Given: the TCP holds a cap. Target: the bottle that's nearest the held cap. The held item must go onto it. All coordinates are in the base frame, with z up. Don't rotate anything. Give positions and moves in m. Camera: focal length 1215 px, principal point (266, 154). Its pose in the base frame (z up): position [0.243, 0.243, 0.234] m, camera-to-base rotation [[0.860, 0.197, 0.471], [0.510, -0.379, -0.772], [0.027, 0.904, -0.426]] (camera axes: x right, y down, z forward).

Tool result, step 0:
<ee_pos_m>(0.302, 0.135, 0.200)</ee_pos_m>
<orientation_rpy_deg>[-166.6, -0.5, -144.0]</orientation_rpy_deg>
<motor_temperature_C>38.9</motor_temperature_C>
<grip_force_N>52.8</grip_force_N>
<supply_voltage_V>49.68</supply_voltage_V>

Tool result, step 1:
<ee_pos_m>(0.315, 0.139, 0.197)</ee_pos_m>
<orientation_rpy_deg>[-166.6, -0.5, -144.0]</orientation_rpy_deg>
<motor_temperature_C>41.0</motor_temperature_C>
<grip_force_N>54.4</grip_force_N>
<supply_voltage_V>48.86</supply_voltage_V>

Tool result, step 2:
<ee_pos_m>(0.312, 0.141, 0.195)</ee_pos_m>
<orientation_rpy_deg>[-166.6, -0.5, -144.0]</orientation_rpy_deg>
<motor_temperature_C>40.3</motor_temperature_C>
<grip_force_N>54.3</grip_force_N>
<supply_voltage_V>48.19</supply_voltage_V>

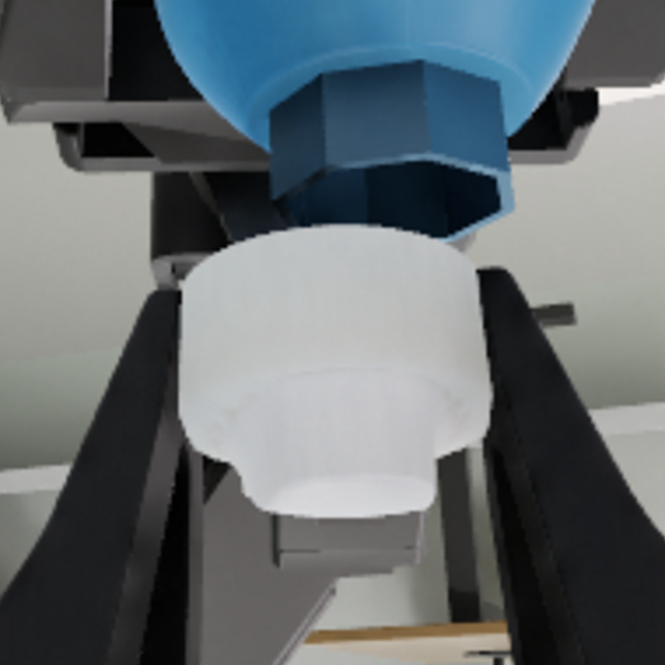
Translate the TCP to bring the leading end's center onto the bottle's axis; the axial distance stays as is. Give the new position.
(0.317, 0.147, 0.195)
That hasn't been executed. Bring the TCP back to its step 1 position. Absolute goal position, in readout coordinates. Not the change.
(0.315, 0.139, 0.197)
